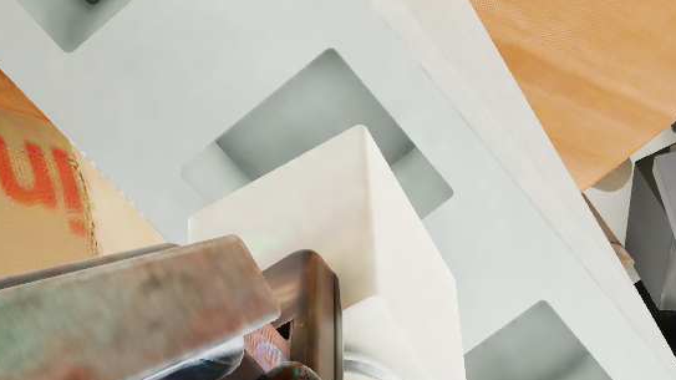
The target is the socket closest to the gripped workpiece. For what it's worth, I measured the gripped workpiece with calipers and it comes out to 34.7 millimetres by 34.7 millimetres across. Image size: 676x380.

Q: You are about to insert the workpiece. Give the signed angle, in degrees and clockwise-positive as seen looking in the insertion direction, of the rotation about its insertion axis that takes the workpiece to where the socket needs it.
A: -10°
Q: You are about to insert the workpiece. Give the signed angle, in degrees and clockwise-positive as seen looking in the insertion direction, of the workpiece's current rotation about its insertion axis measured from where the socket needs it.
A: +10°
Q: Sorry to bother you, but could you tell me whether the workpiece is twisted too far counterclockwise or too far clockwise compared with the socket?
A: Clockwise
